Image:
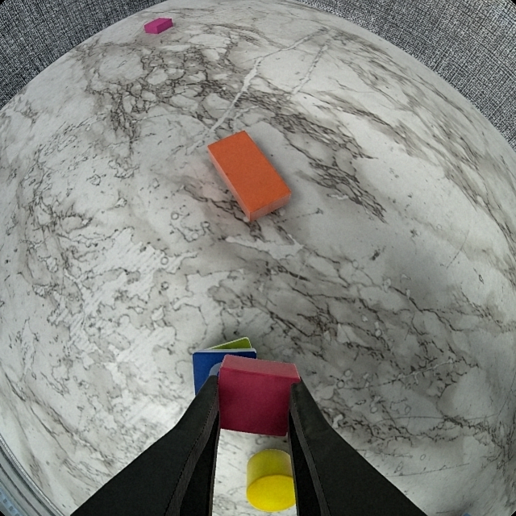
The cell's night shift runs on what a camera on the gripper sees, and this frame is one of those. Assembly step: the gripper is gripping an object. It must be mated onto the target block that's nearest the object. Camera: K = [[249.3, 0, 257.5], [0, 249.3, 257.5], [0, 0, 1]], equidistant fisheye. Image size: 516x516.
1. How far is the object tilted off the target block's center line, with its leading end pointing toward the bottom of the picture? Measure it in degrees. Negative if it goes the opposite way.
-13
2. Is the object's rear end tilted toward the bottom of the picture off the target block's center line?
Yes
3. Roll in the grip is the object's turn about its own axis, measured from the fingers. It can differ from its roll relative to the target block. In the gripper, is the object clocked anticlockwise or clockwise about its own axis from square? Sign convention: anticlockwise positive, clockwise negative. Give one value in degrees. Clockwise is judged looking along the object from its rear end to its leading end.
-10
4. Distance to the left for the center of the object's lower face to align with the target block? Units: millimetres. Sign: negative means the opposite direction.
+14
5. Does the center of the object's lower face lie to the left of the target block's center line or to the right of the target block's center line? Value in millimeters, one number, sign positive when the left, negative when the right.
-14
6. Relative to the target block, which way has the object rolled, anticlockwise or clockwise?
Clockwise
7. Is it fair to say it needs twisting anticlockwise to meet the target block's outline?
Yes
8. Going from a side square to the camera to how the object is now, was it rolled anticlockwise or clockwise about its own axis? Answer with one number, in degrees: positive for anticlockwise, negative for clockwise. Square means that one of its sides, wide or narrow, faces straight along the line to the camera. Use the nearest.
-7
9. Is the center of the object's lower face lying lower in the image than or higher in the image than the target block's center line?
Lower
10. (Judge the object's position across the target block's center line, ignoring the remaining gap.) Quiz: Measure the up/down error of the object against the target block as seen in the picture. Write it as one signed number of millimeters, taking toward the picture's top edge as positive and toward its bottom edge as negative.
-1 mm
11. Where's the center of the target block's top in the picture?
(225, 383)
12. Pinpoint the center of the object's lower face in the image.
(255, 388)
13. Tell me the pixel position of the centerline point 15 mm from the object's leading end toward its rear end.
(254, 405)
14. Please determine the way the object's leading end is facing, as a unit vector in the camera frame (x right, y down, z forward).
[0.01, 0.02, 1.00]
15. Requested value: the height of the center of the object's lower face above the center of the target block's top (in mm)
5 mm
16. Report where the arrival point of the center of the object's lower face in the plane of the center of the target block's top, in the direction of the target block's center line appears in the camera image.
(255, 385)
